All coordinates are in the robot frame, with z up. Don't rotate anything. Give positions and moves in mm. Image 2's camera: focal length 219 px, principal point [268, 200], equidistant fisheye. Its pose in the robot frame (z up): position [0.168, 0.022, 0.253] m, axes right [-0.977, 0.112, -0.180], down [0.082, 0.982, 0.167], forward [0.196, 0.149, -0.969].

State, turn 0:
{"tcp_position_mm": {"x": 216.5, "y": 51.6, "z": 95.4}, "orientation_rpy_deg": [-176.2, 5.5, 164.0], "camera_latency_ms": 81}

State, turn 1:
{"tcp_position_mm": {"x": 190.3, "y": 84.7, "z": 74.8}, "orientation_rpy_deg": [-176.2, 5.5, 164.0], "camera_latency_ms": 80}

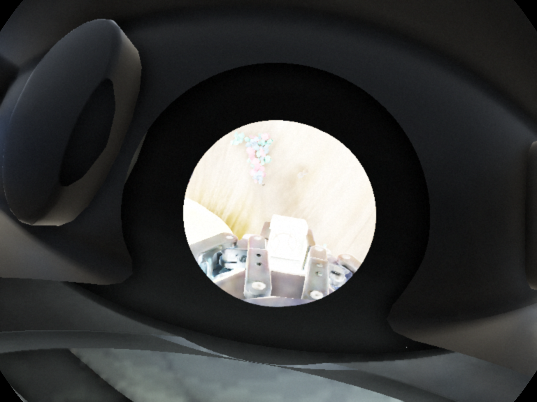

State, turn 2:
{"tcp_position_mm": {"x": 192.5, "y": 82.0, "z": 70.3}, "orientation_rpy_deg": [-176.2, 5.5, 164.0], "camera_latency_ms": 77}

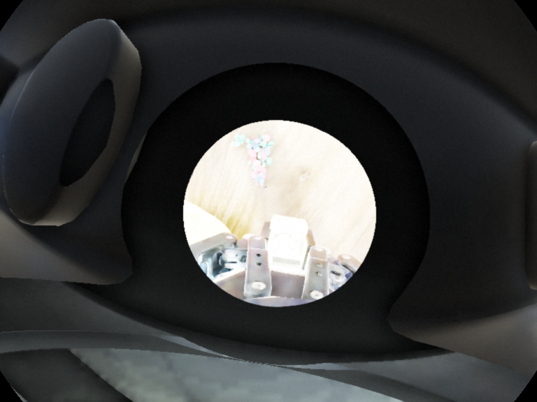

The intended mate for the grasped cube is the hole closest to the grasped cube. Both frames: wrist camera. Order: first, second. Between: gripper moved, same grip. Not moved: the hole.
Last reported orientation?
[-176.2, 5.5, 164.0]

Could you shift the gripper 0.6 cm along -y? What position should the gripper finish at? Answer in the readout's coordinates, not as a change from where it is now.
{"x": 192.5, "y": 76.0, "z": 70.3}

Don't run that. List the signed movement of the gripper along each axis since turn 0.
{"x": -24.0, "y": 30.4, "z": -25.1}
